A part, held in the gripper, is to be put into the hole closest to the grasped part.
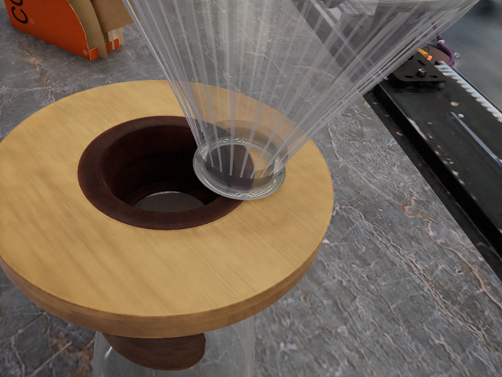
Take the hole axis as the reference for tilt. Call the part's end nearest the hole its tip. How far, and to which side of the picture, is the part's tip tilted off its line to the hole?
2° to the left
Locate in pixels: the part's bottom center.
(239, 168)
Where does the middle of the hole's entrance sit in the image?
(169, 164)
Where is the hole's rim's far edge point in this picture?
(175, 126)
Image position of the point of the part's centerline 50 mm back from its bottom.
(264, 35)
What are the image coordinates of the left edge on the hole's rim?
(101, 159)
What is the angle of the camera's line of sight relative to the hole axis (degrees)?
50°
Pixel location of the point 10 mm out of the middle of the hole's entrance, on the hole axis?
(168, 141)
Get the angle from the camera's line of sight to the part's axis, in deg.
49°
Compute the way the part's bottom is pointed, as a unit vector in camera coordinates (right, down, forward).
[-0.16, 0.71, 0.68]
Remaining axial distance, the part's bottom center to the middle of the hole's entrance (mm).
1 mm
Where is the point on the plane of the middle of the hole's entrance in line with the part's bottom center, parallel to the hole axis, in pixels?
(238, 170)
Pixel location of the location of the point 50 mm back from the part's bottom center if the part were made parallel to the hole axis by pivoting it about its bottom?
(257, 33)
